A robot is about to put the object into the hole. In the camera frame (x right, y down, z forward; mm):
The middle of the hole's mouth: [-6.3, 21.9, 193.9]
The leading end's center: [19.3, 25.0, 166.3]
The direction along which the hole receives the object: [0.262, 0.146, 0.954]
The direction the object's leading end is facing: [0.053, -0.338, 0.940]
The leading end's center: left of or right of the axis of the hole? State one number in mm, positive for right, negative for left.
32
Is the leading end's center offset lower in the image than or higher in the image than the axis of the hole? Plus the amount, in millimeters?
7 mm lower
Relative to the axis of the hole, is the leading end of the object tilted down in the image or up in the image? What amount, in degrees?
28° up
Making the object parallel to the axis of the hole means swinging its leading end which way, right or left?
right
